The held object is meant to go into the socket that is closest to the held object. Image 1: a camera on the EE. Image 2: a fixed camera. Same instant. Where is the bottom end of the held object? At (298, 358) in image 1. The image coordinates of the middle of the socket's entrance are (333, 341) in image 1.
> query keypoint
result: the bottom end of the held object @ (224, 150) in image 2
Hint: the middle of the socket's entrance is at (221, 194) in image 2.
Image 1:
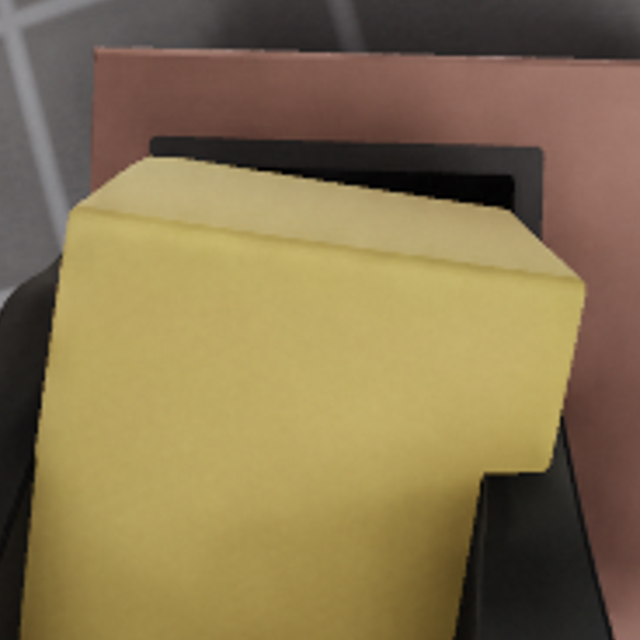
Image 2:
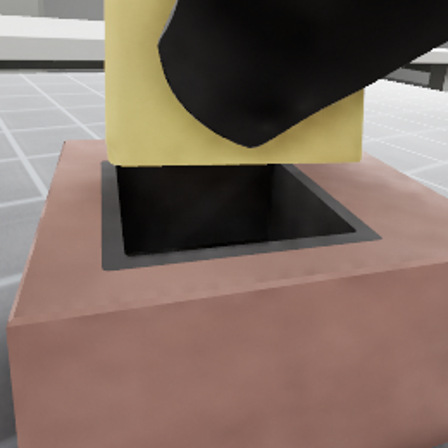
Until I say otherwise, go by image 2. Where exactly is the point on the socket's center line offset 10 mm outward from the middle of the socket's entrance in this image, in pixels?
(224, 141)
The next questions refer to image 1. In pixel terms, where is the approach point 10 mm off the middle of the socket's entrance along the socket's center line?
(312, 366)
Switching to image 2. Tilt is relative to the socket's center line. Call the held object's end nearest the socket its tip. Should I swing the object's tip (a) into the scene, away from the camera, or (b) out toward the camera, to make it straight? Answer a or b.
a
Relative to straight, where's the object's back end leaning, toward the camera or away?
It's leaning away from the camera.
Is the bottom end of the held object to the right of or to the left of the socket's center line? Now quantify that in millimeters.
right, 0.1 mm
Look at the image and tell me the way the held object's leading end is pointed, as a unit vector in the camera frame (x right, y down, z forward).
[-0.01, 1.00, 0.09]
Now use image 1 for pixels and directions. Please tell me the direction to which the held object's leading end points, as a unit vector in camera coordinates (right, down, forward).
[0.05, 0.01, 1.00]
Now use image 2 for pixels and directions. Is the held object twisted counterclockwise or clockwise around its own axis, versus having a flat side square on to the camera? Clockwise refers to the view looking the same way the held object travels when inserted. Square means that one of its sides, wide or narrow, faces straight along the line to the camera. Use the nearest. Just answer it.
counterclockwise
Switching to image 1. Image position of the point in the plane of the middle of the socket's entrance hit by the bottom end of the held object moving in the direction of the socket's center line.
(318, 337)
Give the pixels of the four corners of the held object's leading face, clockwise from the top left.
(148, 147), (511, 209), (439, 549), (96, 490)
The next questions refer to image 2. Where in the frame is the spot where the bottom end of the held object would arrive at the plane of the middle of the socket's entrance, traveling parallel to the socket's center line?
(221, 197)
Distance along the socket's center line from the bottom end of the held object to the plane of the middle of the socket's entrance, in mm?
8.9 mm
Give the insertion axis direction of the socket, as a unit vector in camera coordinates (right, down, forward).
[-0.08, 0.96, 0.27]
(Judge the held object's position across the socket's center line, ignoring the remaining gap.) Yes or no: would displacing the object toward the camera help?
No
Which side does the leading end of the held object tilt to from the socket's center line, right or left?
right
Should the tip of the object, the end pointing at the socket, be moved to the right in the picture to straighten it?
No
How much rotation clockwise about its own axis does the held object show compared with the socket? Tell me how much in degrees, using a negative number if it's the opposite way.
8
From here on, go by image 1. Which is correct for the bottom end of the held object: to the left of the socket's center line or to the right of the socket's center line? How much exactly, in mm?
left, 1.6 mm
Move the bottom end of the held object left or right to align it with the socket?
right
